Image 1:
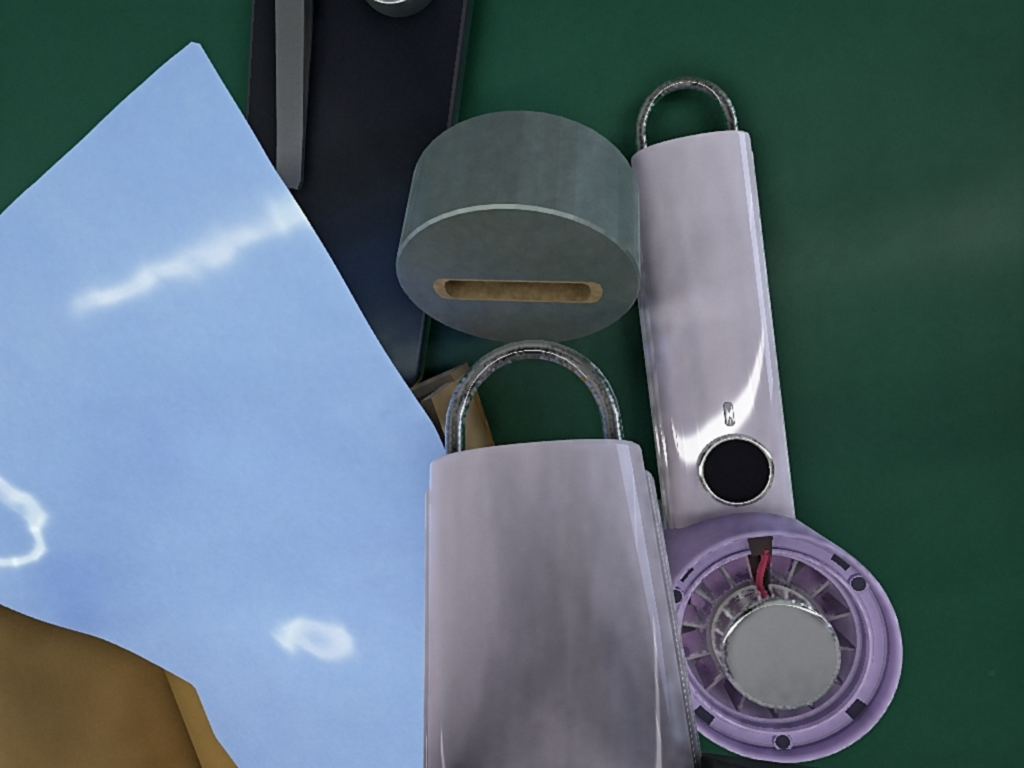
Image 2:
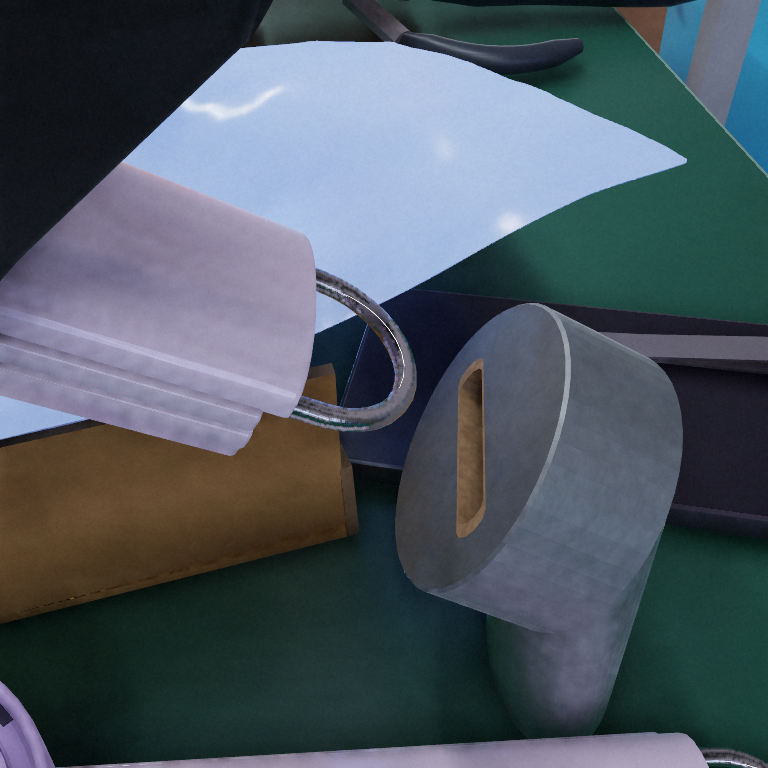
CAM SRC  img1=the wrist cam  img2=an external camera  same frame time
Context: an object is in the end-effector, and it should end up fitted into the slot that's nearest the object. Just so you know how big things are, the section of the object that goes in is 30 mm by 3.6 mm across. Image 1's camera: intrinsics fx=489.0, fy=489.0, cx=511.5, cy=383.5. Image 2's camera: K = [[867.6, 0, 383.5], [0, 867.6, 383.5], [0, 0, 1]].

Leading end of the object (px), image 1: (525, 341)
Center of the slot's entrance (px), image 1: (516, 291)
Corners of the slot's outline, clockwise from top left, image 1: (441, 280), (591, 283), (589, 301), (448, 298)
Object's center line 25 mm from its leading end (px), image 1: (535, 469)
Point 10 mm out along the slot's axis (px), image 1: (513, 329)
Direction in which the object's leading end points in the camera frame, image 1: [-0.06, -0.92, 0.39]
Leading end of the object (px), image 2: (414, 374)
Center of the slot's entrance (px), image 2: (470, 441)
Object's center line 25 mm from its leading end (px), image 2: (273, 327)
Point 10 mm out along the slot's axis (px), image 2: (423, 421)
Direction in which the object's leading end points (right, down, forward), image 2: [0.86, 0.28, 0.42]
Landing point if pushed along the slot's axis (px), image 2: (514, 419)
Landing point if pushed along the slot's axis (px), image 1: (531, 256)
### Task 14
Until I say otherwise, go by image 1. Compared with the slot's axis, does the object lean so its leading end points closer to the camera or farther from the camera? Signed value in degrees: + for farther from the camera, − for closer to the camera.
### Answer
1.8
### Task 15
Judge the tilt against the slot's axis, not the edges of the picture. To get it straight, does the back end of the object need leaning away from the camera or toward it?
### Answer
Away from the camera
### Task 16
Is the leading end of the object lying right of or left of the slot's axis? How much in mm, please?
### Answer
2.6 mm right
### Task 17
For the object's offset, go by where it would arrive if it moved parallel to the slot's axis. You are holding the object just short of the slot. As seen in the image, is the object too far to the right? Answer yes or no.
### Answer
Yes
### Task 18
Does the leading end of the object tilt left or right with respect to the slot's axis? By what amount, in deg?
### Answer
8.3 degrees left
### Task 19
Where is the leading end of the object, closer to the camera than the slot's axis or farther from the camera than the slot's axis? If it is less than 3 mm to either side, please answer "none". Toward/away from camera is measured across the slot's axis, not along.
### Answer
Closer
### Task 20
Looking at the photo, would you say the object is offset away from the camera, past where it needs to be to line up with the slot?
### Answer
No
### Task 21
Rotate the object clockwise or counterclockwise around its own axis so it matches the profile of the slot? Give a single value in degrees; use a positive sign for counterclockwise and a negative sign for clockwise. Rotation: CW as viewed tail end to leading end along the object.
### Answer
-1.0
